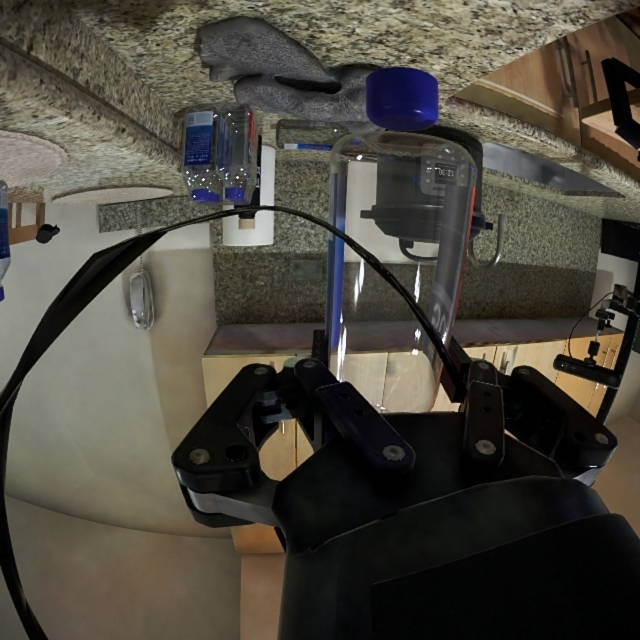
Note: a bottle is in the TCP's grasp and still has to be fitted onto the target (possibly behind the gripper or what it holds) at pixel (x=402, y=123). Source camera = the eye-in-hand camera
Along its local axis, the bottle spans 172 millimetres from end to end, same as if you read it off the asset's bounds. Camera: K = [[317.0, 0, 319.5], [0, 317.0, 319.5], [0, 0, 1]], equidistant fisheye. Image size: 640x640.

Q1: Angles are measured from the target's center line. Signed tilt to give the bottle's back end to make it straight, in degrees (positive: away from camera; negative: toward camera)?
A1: -8°
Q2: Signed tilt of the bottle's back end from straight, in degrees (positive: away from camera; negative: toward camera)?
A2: +8°
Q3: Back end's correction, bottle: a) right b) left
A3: a
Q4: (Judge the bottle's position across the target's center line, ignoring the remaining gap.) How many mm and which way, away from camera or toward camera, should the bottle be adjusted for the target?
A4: 8.4 mm toward the camera.
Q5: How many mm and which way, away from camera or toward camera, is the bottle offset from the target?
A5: 8.4 mm away from the camera.
